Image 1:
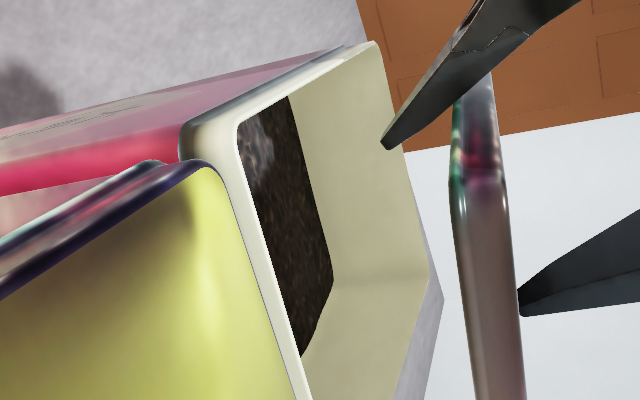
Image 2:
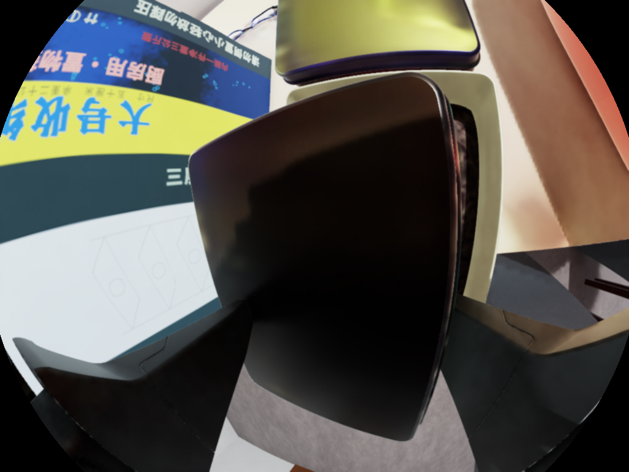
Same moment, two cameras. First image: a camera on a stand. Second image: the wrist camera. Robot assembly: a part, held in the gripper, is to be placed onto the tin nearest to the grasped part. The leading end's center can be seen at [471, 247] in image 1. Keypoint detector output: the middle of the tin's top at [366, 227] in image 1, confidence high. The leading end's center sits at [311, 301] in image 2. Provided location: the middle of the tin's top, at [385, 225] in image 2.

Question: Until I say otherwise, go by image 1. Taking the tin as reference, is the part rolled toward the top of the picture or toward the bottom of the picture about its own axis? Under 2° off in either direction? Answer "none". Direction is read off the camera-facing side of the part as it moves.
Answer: down
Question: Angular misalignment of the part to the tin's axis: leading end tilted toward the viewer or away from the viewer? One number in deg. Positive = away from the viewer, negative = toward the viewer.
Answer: -6
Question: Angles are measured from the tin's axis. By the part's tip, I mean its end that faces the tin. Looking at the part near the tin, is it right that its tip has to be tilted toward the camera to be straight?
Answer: No
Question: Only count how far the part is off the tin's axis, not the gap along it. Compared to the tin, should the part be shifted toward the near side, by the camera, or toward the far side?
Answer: Toward the near side, 31 mm.
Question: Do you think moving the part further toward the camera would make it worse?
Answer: No
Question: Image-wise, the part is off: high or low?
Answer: Low
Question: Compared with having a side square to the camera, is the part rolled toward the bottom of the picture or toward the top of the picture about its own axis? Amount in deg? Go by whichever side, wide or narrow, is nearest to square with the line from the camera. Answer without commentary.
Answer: 29° down
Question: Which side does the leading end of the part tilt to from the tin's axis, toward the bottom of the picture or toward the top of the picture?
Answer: up
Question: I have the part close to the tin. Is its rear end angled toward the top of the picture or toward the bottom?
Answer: Bottom
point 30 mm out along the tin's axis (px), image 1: [477, 212]
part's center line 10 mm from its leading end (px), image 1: [505, 244]
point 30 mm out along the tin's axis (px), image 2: [364, 245]
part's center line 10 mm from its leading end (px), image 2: [295, 316]
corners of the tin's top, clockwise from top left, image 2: [283, 90], [494, 72], [462, 366], [292, 329]
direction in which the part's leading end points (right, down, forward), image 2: [0.53, -0.28, 0.80]
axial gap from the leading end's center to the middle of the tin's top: 23 mm
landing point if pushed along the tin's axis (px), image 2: [336, 278]
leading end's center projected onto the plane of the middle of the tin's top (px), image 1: [399, 255]
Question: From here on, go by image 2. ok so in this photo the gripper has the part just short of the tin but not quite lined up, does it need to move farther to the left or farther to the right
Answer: farther to the right
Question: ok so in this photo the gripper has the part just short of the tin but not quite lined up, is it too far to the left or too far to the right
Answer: too far to the left
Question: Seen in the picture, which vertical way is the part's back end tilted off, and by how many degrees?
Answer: Down, 5°
